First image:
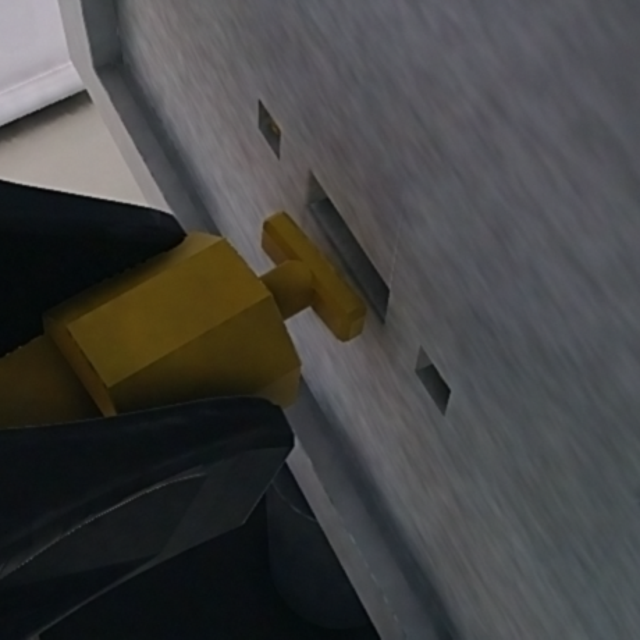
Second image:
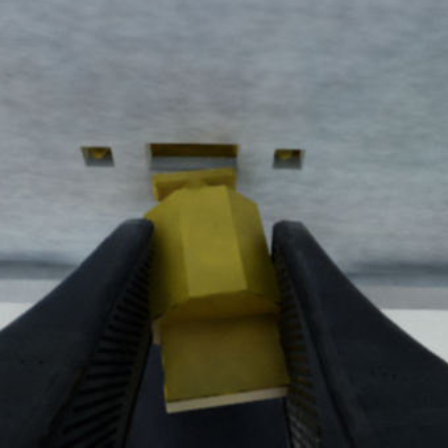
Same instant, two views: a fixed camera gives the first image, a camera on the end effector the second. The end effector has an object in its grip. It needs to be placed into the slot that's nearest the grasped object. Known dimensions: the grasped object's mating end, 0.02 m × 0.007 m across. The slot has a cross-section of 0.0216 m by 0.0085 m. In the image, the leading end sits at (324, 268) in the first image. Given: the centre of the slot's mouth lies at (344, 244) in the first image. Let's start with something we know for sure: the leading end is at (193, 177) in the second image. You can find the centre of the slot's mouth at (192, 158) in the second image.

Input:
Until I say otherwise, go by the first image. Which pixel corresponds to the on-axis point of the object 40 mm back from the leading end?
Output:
(81, 408)
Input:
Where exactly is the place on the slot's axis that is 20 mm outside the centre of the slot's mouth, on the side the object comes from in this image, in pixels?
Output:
(213, 297)
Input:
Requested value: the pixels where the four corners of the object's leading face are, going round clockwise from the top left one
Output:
(283, 205), (372, 307), (367, 333), (281, 232)
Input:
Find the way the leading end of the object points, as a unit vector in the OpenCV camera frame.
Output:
[0.86, -0.43, 0.30]
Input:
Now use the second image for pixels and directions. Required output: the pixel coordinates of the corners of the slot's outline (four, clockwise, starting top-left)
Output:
(146, 145), (238, 146), (236, 170), (150, 169)
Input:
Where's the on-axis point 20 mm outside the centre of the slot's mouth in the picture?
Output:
(189, 227)
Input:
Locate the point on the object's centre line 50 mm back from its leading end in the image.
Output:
(226, 384)
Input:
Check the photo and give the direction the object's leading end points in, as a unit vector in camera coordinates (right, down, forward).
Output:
[-0.14, -0.75, 0.64]
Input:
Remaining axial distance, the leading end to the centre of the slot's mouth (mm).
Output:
2.9 mm
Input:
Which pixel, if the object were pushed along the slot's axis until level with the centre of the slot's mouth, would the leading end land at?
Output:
(193, 168)
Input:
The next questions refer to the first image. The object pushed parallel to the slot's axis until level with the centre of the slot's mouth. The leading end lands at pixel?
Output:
(342, 260)
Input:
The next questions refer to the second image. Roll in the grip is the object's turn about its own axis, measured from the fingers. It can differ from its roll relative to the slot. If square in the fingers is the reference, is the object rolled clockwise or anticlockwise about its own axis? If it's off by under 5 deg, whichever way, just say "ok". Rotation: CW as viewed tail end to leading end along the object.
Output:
ok
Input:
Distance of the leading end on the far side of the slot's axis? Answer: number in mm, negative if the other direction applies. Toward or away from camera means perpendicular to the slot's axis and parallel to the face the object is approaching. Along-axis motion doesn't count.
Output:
3.8
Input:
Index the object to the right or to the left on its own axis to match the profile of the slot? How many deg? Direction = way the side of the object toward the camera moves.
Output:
Left, 1 deg
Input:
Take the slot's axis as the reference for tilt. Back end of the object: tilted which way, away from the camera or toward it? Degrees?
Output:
Toward the camera, 2°
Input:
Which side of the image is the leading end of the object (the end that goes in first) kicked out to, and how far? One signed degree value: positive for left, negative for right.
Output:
9°
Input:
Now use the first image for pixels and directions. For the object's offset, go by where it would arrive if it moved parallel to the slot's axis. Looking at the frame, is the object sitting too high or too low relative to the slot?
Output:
Too low
